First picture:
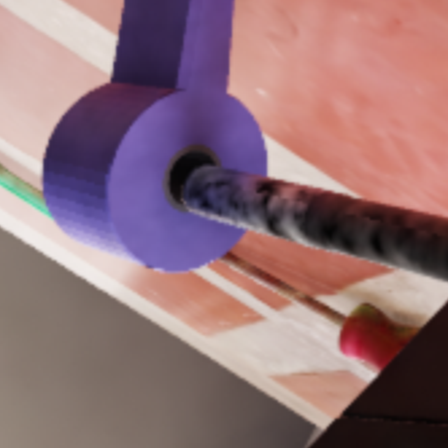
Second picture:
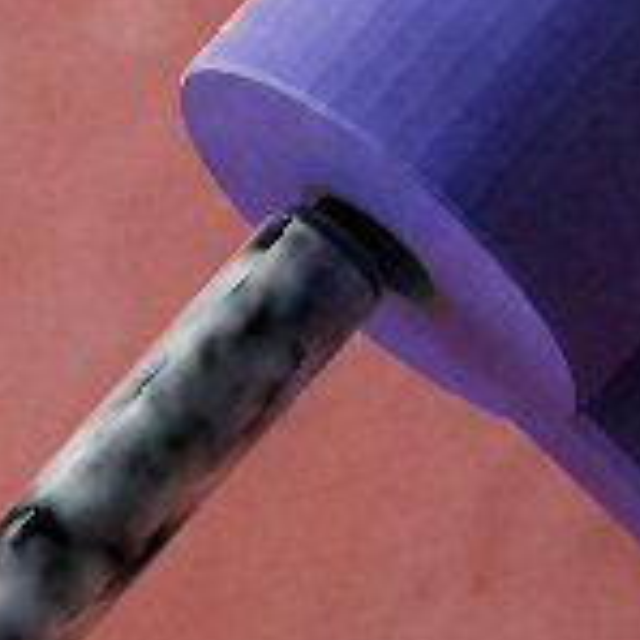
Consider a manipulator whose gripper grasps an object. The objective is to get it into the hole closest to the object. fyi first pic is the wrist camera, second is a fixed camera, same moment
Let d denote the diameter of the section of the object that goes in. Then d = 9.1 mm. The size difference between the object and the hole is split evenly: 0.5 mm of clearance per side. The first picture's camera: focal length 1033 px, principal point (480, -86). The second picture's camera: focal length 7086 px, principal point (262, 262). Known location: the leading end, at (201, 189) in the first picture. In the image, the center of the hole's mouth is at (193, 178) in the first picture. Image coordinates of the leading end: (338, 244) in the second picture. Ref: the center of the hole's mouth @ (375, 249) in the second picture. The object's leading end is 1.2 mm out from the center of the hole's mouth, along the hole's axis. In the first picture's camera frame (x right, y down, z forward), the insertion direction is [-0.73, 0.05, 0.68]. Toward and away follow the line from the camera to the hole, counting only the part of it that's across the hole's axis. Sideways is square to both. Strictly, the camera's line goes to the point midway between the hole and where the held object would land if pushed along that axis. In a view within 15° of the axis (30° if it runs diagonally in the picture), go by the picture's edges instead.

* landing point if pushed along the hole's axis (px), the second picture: (349, 231)
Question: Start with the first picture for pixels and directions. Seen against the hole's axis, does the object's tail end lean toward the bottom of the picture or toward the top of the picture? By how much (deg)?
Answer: 0°
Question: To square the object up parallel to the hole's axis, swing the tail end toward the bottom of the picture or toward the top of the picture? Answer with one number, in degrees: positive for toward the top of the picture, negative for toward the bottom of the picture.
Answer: 0
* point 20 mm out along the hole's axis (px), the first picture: (255, 192)
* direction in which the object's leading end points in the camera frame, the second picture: [0.64, -0.71, 0.29]
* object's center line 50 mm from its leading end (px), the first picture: (376, 232)
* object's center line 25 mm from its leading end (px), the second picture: (93, 520)
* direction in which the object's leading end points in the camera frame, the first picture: [-0.73, 0.05, 0.69]
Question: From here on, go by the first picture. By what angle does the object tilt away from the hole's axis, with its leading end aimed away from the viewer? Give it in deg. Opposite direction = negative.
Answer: 0
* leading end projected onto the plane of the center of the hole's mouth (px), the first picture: (197, 188)
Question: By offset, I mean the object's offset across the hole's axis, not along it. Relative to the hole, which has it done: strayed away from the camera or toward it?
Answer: away
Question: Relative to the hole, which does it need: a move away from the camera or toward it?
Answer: toward
